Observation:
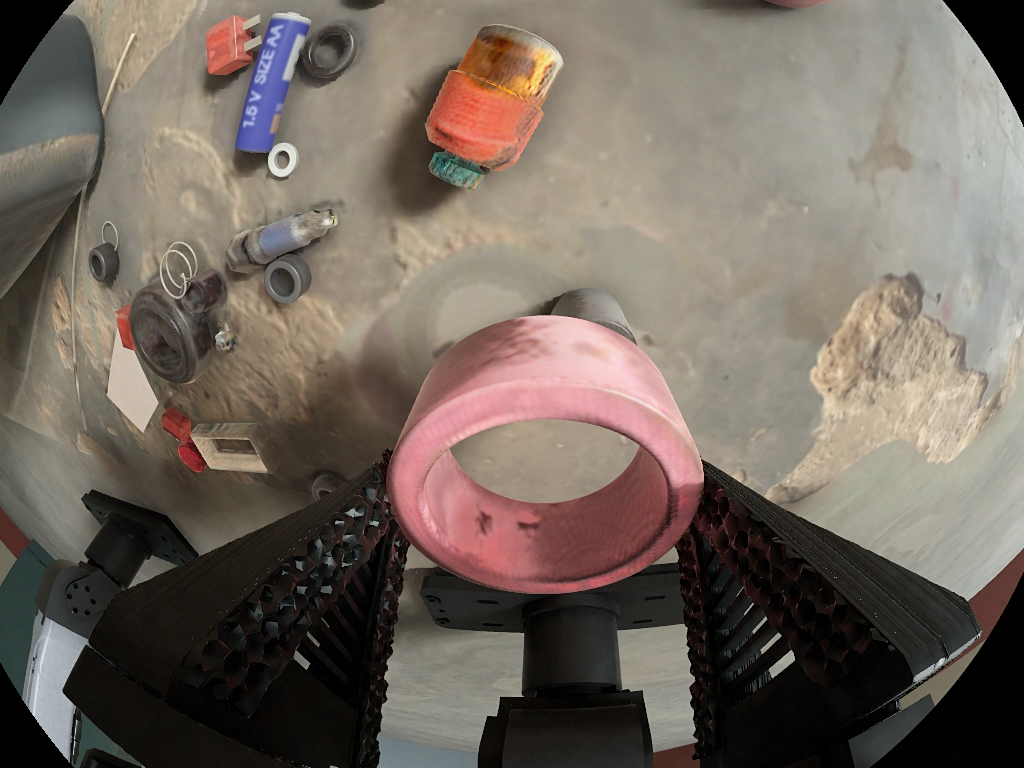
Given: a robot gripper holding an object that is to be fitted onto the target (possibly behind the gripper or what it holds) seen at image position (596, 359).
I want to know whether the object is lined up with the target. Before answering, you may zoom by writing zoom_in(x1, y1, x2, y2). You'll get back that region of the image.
zoom_in(380, 280, 750, 650)
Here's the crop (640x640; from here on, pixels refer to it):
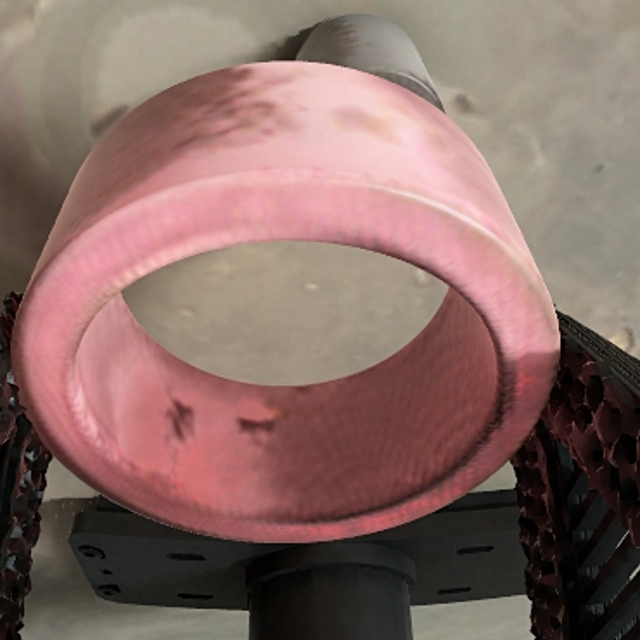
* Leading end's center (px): (284,269)
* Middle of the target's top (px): (374,138)
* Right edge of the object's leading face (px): (504,240)
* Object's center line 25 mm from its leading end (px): (285,391)
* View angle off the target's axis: 30.5 deg
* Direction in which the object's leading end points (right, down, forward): [0.06, -0.53, 0.85]
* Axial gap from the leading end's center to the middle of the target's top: 26.1 mm
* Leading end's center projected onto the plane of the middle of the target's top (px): (282,178)
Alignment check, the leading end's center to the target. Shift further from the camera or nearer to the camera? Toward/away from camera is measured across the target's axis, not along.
Nearer
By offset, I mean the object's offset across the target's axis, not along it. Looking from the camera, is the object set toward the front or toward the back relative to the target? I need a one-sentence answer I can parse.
It is set toward the back.
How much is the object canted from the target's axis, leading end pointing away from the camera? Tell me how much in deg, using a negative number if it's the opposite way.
+1.1
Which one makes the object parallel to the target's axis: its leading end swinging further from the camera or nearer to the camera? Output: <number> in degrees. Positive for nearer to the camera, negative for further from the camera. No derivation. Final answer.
+1.1
